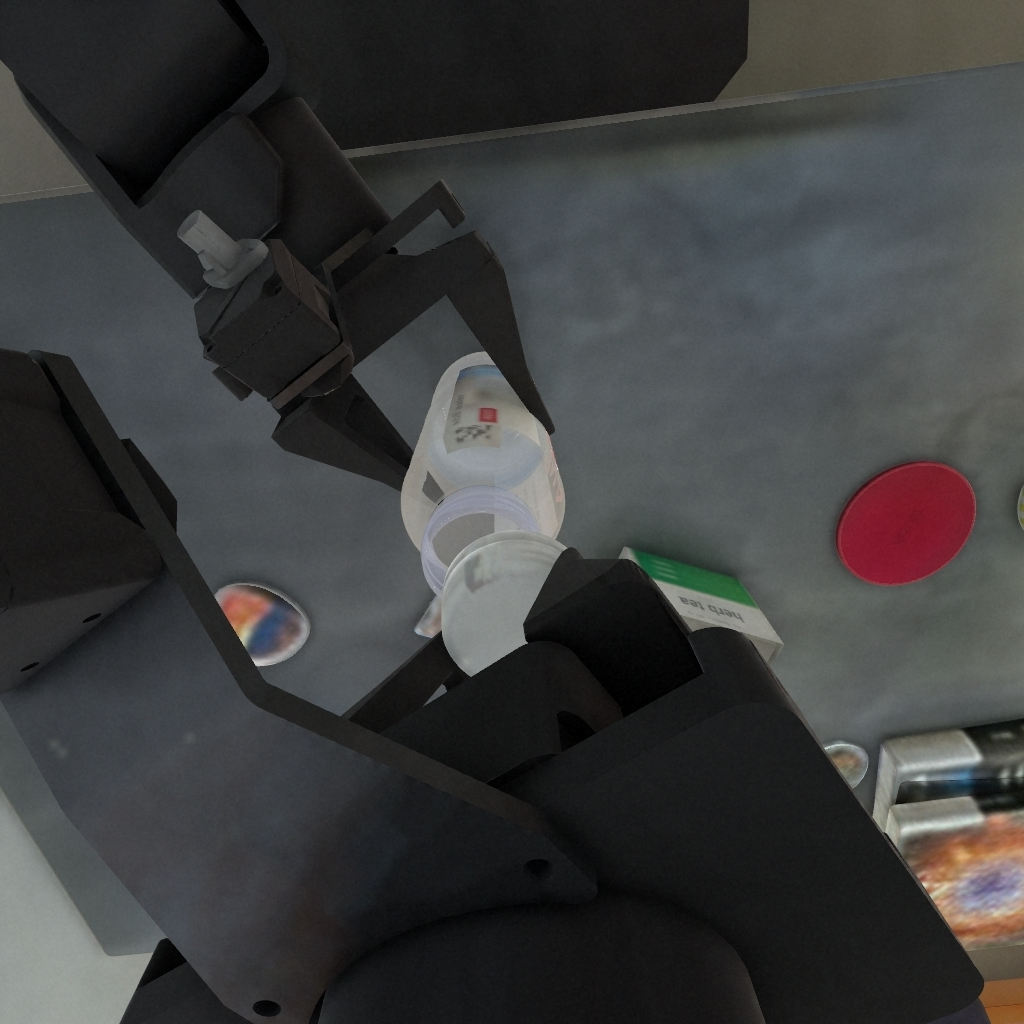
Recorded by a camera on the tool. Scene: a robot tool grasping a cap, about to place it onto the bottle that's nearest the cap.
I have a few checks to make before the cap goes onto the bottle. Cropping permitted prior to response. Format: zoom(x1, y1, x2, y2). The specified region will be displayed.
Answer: zoom(390, 420, 680, 710)
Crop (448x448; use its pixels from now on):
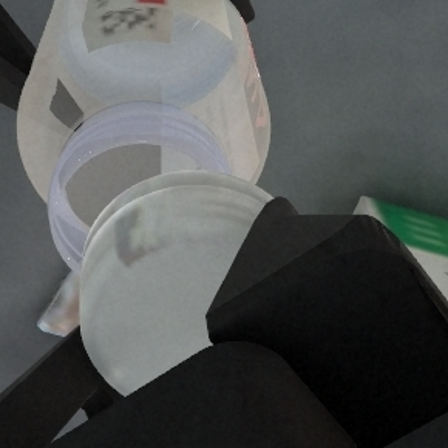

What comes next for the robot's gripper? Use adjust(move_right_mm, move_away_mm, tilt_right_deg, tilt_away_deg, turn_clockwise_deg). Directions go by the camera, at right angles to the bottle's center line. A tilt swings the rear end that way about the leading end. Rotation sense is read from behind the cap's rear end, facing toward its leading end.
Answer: adjust(-9.6, -7.6, 0, 0, 0)

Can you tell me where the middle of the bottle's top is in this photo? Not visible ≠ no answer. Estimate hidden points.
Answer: (141, 221)

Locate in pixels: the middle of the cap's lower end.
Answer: (193, 266)

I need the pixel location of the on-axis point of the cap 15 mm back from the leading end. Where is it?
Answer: (195, 312)

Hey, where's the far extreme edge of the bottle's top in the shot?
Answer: (144, 300)

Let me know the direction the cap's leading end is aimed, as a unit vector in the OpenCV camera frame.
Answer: [-0.02, -0.41, 0.91]

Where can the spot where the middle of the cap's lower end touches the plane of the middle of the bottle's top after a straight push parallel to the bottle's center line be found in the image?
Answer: (192, 255)

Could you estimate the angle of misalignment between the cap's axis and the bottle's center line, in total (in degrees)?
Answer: 0
